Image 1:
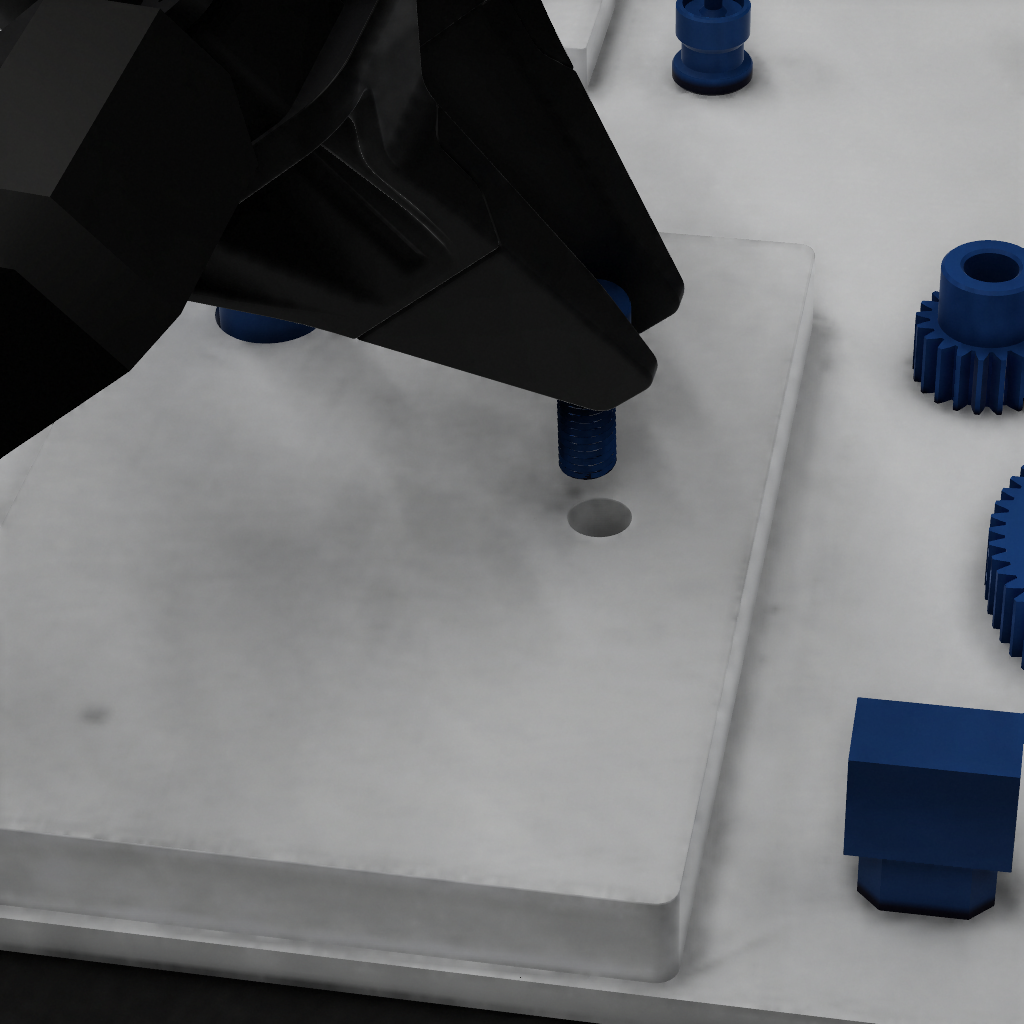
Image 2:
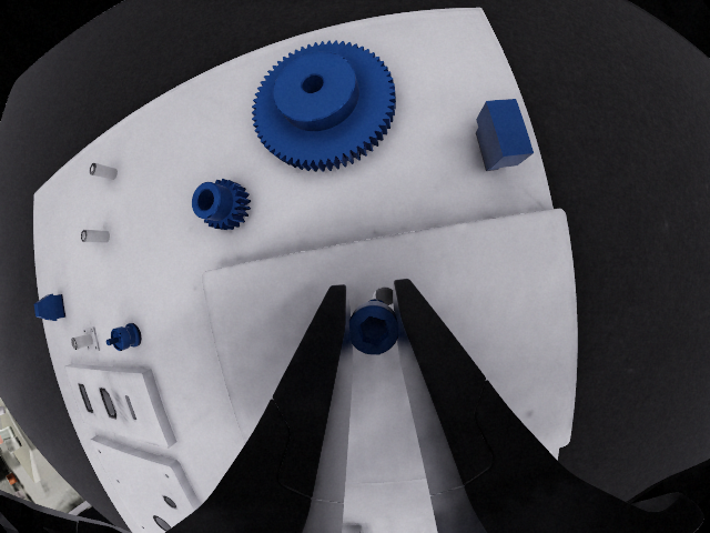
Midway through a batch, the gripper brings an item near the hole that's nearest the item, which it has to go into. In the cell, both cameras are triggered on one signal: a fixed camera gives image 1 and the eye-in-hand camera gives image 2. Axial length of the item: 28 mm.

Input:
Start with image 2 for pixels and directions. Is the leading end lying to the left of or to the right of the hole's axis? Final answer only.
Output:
Left

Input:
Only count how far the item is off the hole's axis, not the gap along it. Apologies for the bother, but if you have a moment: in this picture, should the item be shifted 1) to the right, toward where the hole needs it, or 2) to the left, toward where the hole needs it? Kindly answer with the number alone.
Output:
1

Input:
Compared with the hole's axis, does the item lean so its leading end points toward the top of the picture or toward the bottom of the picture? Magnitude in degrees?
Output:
Down, 1°

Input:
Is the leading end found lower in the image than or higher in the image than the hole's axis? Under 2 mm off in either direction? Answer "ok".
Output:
Lower

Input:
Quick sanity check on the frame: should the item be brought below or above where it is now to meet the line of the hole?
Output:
Above

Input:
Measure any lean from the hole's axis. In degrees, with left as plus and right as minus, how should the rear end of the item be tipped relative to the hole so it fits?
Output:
+4°

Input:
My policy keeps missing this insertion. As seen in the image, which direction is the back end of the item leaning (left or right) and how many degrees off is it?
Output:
Right, 4 degrees
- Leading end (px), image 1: [587, 462]
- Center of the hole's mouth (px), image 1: [599, 516]
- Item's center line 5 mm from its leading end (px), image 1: [587, 435]
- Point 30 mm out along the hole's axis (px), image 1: [598, 340]
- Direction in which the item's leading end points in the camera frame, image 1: [0.03, 0.75, 0.66]
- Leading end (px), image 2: [375, 310]
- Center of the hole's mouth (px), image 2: [384, 299]
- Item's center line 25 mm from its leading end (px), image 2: [373, 328]
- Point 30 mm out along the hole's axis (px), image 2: [378, 317]
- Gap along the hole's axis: 7.0 mm
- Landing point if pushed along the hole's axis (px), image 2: [377, 307]
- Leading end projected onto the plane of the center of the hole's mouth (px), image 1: [588, 502]
